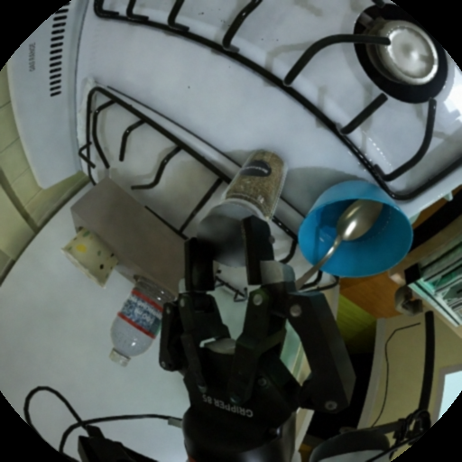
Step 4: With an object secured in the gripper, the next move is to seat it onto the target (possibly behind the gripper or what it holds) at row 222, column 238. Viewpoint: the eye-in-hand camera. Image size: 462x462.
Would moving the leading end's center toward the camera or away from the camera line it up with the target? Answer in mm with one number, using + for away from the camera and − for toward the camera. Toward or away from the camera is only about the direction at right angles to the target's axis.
0

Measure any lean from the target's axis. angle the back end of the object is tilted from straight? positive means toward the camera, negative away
+10°

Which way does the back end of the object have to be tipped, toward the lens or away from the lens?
Away from the lens
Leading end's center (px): (233, 231)
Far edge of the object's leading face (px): (223, 250)
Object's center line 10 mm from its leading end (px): (228, 240)
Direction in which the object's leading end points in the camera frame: [0.32, -0.60, 0.73]
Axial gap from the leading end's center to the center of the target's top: 9 mm
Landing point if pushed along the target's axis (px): (238, 222)
